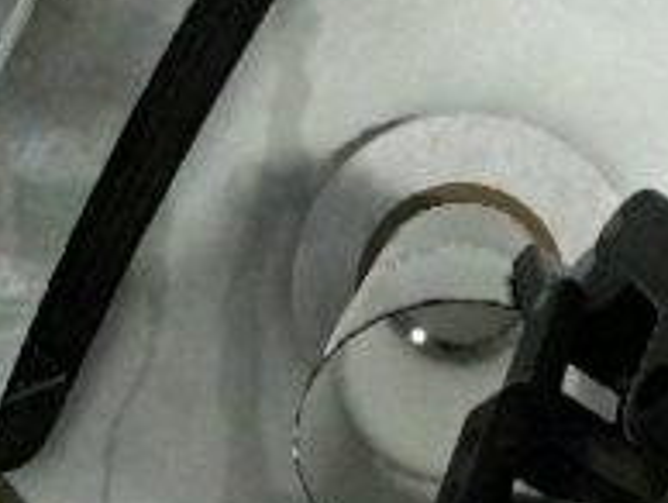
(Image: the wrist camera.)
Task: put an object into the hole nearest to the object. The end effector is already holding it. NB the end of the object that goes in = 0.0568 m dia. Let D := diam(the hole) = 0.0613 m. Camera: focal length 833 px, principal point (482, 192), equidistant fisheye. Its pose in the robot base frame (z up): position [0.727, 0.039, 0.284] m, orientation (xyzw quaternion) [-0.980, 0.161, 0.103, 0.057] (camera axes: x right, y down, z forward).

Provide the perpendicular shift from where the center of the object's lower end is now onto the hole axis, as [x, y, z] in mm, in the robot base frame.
[-5.7, -2.3, 0.0]

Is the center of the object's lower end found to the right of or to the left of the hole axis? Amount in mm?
Right, 4.7 mm

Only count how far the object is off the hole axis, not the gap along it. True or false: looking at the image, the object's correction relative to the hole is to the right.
False

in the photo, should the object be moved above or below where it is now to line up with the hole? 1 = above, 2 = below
2

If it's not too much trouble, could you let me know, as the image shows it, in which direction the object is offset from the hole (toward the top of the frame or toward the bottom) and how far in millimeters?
Toward the top of the frame, 4.0 mm

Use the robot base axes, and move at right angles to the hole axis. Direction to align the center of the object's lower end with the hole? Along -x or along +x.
-x

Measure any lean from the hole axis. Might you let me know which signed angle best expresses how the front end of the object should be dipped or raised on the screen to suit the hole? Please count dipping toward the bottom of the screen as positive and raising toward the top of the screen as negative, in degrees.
+20°

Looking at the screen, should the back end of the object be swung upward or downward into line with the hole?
upward

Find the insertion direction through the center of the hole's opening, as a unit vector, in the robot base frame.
[0.00, 0.00, -1.00]

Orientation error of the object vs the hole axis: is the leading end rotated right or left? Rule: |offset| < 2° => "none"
Left

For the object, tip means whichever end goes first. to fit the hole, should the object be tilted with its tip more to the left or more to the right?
right

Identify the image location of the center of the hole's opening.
(457, 294)

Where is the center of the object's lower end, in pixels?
(462, 282)

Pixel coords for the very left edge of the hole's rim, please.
(369, 292)

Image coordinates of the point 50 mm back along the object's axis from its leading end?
(464, 355)

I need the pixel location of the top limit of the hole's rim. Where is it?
(458, 199)

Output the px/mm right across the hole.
3.0

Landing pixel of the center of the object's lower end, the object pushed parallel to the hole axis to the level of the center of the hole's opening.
(472, 281)

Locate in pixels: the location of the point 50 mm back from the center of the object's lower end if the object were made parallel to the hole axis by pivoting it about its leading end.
(413, 288)
